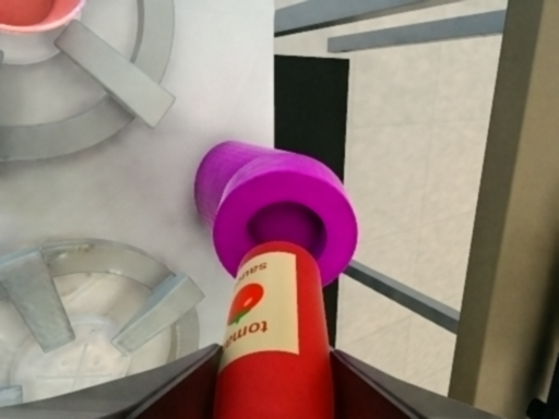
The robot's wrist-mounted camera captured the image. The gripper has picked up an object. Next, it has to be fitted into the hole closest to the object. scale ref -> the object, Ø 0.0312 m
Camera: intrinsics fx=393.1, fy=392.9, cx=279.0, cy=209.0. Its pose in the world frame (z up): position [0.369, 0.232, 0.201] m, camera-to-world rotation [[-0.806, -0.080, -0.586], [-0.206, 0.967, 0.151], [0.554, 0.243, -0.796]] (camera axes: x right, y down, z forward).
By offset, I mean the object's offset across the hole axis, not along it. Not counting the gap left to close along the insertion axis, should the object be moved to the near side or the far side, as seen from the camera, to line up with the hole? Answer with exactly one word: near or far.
near
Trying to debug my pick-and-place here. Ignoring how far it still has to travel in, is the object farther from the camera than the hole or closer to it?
Farther
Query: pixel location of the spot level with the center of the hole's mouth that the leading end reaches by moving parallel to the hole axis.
(278, 242)
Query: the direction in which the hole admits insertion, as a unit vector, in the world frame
[-0.49, -0.29, -0.82]
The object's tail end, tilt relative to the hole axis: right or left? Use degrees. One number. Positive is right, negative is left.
-1
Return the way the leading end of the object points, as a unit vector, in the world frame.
[-0.51, -0.28, -0.81]
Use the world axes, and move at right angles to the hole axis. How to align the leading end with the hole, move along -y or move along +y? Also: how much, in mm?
2.0 mm -y
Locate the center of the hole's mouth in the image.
(285, 239)
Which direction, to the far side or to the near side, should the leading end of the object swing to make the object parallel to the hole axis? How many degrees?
1° to the near side
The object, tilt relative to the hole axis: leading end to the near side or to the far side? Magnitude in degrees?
1° to the far side
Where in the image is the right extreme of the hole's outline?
(327, 238)
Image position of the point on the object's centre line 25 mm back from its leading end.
(277, 319)
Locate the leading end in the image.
(278, 274)
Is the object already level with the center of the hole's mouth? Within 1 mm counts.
no
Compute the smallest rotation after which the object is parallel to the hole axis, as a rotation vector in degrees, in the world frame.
[0, -1, 0]
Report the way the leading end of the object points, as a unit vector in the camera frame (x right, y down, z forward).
[0.02, -0.43, 0.90]
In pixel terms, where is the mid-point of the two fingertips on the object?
(271, 359)
